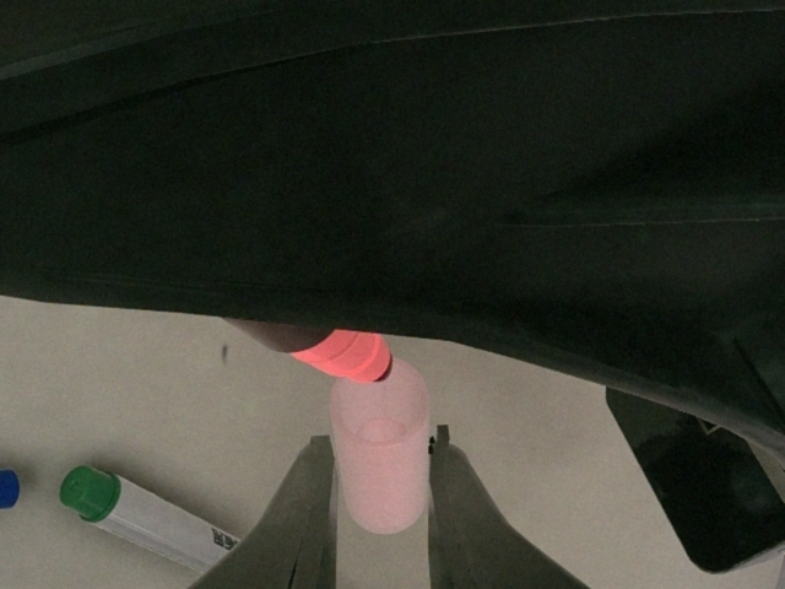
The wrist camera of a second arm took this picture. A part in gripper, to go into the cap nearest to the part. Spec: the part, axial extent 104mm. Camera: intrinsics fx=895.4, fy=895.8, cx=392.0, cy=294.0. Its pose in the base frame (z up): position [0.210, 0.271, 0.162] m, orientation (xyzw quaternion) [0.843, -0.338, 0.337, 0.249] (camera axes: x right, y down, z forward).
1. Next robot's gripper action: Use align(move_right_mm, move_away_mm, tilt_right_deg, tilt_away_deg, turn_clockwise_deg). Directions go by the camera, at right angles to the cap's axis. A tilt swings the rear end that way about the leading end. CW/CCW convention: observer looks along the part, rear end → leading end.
align(-0.8, -2.1, 17, 6, 0)

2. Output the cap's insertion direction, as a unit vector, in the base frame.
[0.00, -0.89, -0.46]

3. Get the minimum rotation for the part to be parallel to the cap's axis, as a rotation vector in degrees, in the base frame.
[10, 7, -13]

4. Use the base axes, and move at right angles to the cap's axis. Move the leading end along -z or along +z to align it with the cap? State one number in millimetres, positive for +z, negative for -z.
0.5
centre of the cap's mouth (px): [379, 400]
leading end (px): [384, 372]
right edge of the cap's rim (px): [422, 397]
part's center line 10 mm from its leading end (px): [356, 348]
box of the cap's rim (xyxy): [336, 361, 422, 441]
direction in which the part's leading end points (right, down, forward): [0.30, 0.35, 0.89]
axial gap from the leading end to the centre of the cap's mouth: 3.8 mm
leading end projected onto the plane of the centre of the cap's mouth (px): [385, 384]
